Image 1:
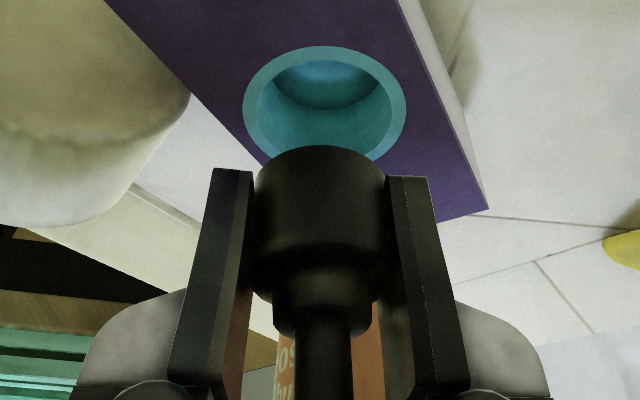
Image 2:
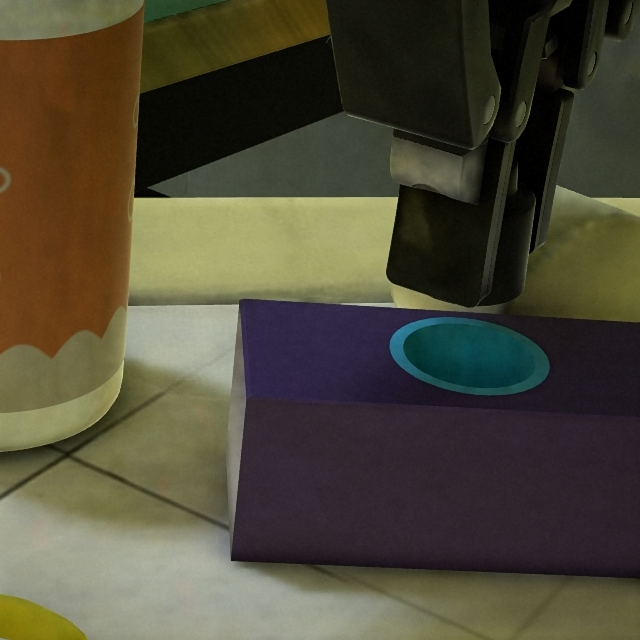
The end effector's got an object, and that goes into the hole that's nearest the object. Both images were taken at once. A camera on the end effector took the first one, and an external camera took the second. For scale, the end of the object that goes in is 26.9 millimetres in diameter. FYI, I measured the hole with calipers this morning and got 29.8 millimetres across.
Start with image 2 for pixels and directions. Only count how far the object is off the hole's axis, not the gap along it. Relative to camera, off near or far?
Far
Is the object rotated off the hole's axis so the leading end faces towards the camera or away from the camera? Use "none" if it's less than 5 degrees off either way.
none
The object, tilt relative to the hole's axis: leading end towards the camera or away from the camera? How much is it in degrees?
away, 1 degree
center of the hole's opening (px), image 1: [323, 118]
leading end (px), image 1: [320, 190]
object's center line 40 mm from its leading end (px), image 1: [317, 398]
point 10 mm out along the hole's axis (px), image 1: [322, 150]
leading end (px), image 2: [463, 279]
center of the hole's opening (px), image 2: [469, 354]
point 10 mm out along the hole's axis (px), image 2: [476, 314]
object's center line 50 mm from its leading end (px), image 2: [498, 60]
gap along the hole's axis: 17.3 mm
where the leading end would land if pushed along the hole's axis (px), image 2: [452, 348]
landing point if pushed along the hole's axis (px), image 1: [322, 132]
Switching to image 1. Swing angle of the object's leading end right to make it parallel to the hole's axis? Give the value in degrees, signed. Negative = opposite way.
1
